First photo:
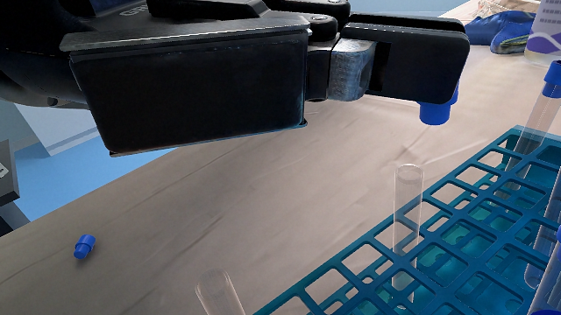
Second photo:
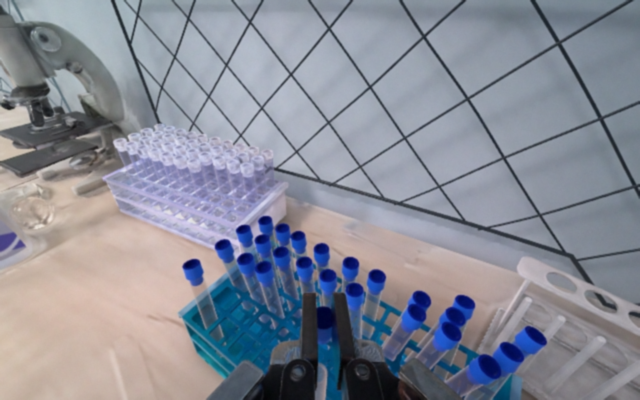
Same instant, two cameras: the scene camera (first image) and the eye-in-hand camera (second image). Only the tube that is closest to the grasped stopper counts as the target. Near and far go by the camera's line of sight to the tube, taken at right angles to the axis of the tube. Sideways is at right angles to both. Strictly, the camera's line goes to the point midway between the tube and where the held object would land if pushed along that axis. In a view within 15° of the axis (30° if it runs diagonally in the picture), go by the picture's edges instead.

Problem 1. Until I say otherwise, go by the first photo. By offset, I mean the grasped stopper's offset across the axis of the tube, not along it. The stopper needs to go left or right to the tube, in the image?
Left
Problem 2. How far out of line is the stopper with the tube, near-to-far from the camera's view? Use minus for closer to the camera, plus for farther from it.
-2 mm
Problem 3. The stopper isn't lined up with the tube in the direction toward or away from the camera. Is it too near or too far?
Too near
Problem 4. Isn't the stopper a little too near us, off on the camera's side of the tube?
Yes
